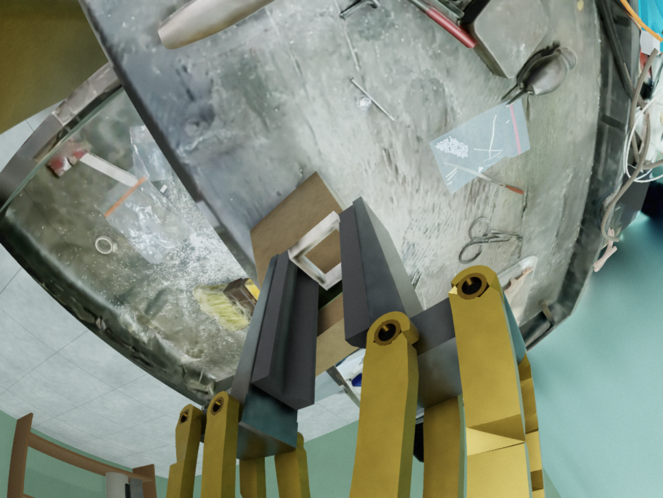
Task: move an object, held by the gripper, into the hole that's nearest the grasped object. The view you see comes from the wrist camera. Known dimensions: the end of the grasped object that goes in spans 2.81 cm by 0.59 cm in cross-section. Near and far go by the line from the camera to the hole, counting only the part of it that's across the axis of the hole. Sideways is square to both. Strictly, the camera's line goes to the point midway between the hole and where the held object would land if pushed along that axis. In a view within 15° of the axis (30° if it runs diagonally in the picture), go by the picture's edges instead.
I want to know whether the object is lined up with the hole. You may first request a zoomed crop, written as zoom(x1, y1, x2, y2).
zoom(250, 200, 430, 380)
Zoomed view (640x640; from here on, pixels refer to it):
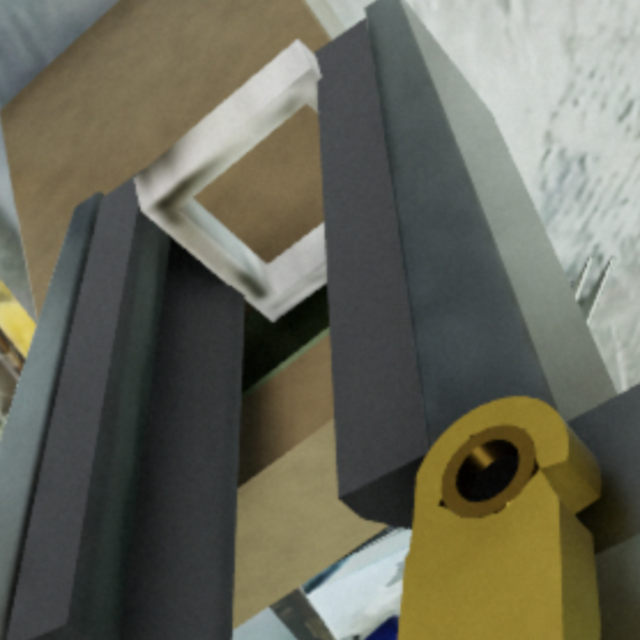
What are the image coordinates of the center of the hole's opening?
[283, 327]
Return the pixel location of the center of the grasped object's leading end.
[349, 246]
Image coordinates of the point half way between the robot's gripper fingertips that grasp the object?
[278, 170]
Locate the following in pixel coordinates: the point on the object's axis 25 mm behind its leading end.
[226, 145]
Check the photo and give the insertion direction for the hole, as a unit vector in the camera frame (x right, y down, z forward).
[0.58, 0.51, 0.63]
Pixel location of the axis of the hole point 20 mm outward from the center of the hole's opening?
[184, 255]
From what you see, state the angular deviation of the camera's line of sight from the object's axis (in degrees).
47°
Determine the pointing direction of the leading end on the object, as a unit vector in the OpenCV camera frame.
[0.60, 0.51, 0.62]
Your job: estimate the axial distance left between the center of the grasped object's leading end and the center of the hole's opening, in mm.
0 mm
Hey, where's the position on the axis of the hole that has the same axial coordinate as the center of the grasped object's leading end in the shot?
[281, 325]
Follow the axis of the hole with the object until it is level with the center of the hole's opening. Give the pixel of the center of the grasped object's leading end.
[351, 247]
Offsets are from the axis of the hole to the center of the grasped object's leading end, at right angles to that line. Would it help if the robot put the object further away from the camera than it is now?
Yes
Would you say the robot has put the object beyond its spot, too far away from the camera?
No
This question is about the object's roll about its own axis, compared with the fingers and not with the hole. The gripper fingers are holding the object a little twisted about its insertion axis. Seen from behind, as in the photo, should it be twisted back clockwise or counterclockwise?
Clockwise
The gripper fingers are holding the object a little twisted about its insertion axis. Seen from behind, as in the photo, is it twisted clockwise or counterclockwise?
Counterclockwise
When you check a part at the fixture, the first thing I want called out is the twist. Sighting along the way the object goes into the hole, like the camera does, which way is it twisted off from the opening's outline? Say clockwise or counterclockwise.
clockwise
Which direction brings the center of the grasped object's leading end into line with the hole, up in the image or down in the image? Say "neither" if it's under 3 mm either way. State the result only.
Down
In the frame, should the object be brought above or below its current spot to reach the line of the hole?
Below
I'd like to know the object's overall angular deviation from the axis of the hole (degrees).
1°
